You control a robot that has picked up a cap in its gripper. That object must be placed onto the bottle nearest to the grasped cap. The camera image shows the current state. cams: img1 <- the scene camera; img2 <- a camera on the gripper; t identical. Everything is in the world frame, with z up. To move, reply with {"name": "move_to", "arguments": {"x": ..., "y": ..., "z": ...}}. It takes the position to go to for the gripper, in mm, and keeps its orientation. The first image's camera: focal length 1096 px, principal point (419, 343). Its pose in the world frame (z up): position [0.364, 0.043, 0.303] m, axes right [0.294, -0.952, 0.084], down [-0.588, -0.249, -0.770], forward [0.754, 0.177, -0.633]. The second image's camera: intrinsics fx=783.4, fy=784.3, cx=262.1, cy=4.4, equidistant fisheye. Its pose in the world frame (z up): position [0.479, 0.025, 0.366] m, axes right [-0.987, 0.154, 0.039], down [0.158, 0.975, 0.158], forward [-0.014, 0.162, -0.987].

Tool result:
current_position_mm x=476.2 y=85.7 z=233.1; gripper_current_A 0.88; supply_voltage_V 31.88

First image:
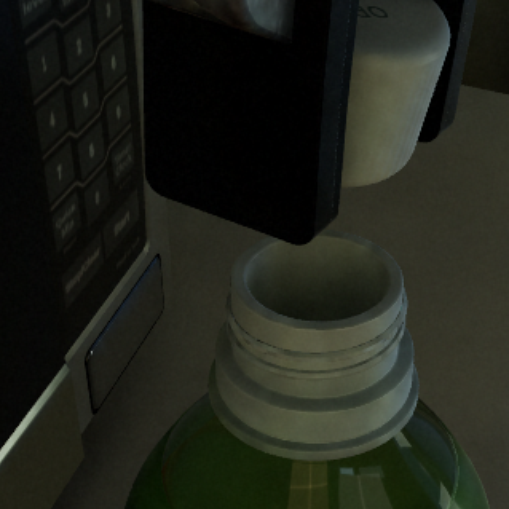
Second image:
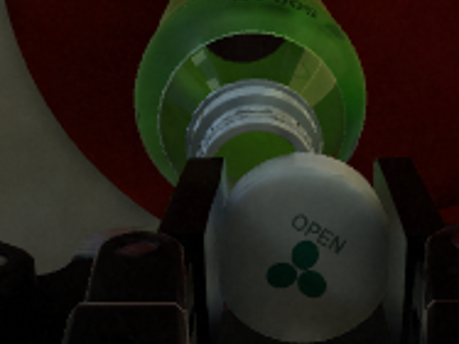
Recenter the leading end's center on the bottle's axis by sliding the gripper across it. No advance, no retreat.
{"name": "move_to", "arguments": {"x": 483.4, "y": 84.7, "z": 233.1}}

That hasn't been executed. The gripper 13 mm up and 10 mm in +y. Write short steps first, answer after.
Now at x=476.2 y=85.7 z=233.1
Move by x=0.0 y=10.0 z=13.0
x: 476.2 + 0.0 = 476.2
y: 85.7 + 10.0 = 95.7
z: 233.1 + 13.0 = 246.1
Answer: {"name": "move_to", "arguments": {"x": 476.2, "y": 95.7, "z": 246.1}}
